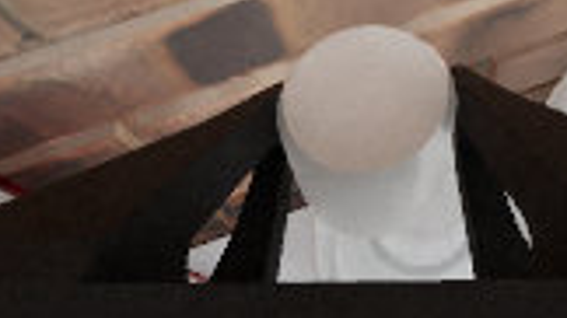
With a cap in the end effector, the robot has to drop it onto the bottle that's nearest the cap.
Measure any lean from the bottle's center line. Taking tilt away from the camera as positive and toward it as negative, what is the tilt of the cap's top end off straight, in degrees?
+4°
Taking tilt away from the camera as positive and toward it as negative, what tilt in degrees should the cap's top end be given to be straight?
-4°
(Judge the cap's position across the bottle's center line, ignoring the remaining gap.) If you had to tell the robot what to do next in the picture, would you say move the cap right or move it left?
I'd say move it right.
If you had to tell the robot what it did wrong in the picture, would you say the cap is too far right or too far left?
I'd say it's too far left.
